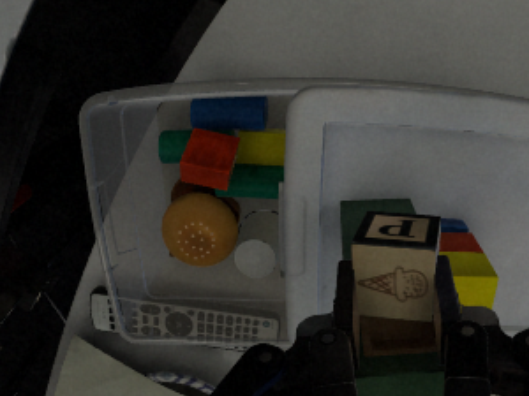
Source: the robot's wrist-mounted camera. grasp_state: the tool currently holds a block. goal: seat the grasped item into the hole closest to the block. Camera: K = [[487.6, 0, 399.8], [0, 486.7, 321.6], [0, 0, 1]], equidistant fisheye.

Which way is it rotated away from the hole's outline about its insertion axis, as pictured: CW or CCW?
CW
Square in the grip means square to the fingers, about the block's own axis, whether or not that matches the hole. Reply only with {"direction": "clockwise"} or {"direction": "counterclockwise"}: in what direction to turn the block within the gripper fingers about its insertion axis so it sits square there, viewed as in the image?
{"direction": "counterclockwise"}
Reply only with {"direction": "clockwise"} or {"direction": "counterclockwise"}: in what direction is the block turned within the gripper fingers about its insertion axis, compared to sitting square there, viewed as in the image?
{"direction": "clockwise"}
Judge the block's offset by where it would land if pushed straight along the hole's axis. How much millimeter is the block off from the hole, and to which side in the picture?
4 mm to the left
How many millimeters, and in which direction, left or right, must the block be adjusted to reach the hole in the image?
4 mm, right
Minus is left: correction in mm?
4 mm
